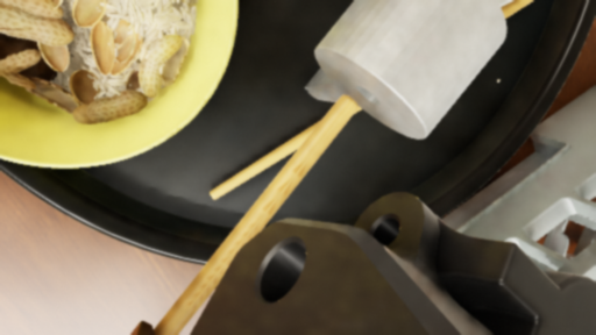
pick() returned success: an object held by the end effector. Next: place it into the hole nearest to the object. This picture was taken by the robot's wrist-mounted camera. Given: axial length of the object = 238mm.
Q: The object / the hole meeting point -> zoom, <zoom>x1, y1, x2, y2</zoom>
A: <zoom>280, 50, 430, 200</zoom>
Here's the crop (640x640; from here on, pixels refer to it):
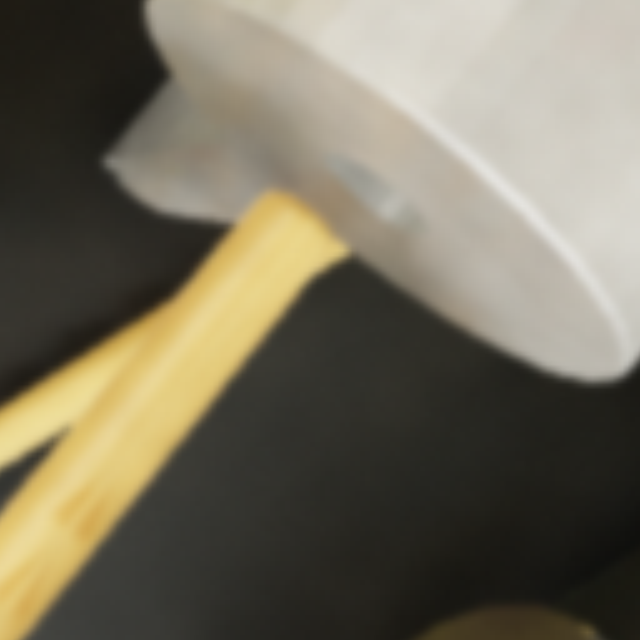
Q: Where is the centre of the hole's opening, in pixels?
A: (376, 194)
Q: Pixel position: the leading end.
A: (304, 211)
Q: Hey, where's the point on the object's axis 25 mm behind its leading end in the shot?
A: (106, 458)
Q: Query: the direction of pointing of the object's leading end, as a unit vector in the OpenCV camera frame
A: [0.62, -0.78, 0.01]
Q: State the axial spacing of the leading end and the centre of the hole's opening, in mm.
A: 5.6 mm
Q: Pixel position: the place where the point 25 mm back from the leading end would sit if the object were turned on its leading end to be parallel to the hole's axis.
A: (104, 457)
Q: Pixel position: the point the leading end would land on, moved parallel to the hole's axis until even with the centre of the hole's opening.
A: (349, 157)
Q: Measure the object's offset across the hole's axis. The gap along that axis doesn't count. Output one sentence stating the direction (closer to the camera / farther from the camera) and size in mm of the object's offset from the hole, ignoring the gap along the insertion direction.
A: The object is 4.1 mm closer to the camera.
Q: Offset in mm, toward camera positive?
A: 4.1 mm
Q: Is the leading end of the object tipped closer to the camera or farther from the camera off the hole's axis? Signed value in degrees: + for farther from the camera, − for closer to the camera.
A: 0.6
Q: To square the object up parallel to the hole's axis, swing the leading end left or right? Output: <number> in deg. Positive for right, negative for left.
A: 0.4
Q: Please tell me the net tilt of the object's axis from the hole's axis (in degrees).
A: 0.7°
